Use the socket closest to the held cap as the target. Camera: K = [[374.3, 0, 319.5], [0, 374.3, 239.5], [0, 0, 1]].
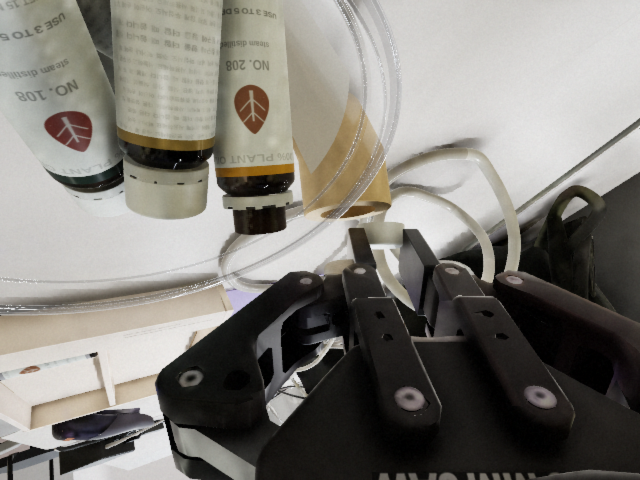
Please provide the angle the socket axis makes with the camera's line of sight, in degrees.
78

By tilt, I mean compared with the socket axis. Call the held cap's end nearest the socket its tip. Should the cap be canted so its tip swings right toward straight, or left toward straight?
Left

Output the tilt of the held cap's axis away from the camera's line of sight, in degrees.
81

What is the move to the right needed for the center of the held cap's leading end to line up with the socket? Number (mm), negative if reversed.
-14

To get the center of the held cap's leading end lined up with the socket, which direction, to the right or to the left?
Left

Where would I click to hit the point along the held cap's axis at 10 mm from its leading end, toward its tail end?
(380, 246)

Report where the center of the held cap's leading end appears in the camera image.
(380, 225)

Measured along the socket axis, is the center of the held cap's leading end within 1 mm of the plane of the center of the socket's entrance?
No

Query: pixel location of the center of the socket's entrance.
(347, 212)

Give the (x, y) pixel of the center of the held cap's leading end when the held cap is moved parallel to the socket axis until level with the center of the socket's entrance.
(378, 208)

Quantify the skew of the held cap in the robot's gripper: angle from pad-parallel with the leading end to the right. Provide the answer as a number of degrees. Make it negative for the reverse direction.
1

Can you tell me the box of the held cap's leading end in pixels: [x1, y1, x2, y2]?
[356, 221, 404, 228]

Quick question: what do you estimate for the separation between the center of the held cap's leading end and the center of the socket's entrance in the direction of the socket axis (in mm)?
8

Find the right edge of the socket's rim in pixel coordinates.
(375, 208)
